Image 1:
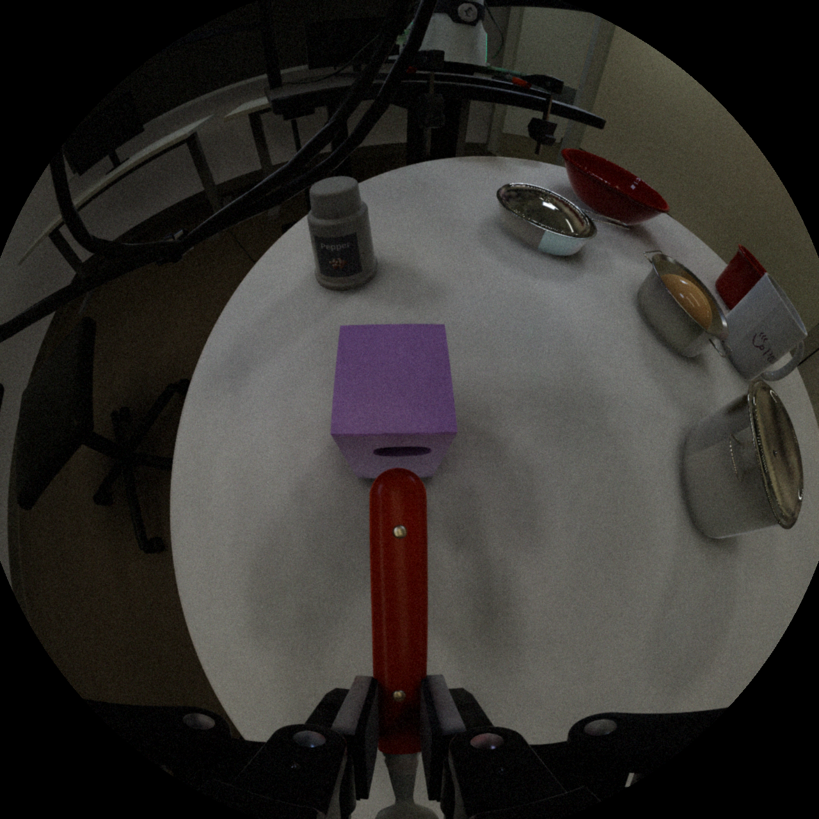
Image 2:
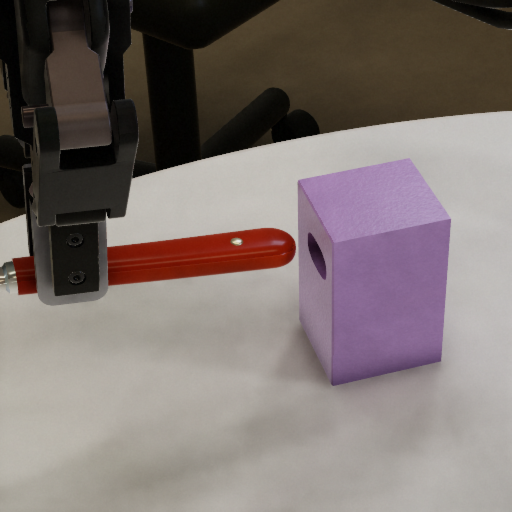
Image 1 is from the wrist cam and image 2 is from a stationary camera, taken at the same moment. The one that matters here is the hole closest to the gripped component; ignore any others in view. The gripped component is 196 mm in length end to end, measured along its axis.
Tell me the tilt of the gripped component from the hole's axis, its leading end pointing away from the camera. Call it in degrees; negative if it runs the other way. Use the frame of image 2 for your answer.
+2
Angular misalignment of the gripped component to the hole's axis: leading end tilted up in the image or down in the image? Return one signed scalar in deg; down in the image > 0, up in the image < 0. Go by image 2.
+3
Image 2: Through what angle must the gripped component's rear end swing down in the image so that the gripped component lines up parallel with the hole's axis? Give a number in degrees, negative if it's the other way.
+3
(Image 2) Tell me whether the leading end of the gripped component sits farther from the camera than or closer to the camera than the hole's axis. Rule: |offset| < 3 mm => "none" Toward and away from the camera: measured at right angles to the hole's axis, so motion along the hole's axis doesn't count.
none
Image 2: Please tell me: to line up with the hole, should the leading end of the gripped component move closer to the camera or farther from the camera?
Farther
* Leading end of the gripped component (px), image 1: [397, 468]
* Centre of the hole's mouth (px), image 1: [402, 451]
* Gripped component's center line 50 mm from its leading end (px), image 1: [401, 631]
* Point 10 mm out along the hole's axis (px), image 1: [403, 481]
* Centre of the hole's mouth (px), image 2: [316, 255]
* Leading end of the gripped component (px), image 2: [294, 244]
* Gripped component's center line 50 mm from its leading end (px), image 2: [145, 265]
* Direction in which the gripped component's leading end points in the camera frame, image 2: [0.96, -0.14, 0.24]
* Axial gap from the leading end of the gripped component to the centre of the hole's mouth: 7.1 mm
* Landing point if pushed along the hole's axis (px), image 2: [315, 240]
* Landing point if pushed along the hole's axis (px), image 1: [397, 447]
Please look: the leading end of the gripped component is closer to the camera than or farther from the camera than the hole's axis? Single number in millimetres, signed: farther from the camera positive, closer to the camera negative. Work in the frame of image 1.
-5.3
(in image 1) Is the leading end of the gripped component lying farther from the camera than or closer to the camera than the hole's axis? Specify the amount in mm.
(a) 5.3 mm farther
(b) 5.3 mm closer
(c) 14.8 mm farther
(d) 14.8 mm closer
b
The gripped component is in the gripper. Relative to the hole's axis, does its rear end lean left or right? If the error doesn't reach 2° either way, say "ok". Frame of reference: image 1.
ok
